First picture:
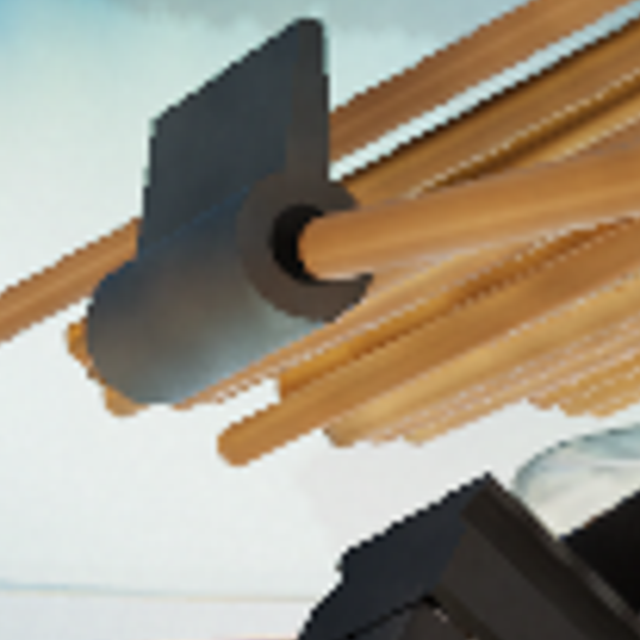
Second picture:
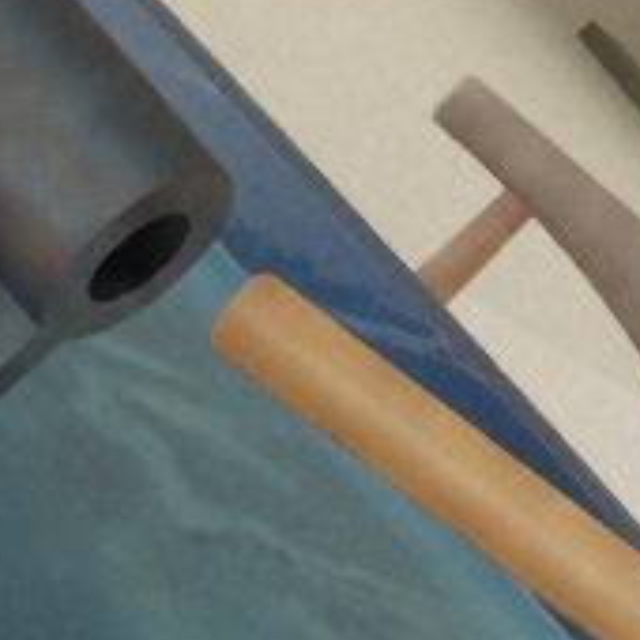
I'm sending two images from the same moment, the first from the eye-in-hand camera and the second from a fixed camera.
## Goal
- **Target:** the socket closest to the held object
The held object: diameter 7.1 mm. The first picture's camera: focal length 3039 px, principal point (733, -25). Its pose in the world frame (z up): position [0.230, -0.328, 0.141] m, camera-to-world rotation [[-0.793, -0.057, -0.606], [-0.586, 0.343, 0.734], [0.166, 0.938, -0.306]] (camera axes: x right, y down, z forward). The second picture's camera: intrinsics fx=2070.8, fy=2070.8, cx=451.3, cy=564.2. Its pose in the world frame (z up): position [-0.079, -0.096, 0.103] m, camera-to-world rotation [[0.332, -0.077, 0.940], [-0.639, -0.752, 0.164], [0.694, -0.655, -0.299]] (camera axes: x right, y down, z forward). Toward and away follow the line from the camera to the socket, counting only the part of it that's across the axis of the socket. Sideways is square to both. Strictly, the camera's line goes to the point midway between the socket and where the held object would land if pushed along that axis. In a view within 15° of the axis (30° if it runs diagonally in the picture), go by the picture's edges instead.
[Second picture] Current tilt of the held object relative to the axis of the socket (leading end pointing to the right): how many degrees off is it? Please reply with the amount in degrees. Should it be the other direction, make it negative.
-12
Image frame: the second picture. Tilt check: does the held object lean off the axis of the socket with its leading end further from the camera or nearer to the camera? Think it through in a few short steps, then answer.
If it were straight, the held object would be seen about 71° from end-on
It's seen about 75° from end-on
Its rear end leans 75 - 71 = 4° further from the camera, so its leading end points nearer to the camera
Answer: nearer
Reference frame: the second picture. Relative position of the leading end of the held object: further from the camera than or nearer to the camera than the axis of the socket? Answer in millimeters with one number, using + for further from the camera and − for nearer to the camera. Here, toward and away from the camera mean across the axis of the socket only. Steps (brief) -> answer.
The second picture: leading end at (238, 309), socket at (139, 258)
The first picture: leading end at (328, 248), socket at (307, 244)
Let g be the gap along the axis, d the offset away from the second picture's camera, and s the offset to the right in the second picture
s ≈ 3.1 mm
In the second picture it looks 7.4 mm out along the axis: 0.93 g + 0.36 d = 7.4
In the first picture it looks 1.8 mm out along the axis: 0.55 g - 0.6 d - 0.58 s = 1.8
Solving: g = 7.6 mm, d = 1.0 mm
Answer: 1.0
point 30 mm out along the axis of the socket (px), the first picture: (445, 164)
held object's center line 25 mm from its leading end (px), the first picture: (425, 226)
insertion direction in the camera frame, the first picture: [-0.59, 0.34, 0.73]
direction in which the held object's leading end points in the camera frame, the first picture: [-0.51, 0.17, 0.84]
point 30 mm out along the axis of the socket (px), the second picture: (397, 563)
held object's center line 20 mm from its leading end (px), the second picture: (452, 471)
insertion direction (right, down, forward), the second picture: [-0.64, -0.75, 0.16]
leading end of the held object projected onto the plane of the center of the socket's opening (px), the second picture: (175, 234)
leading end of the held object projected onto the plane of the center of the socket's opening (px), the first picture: (295, 266)
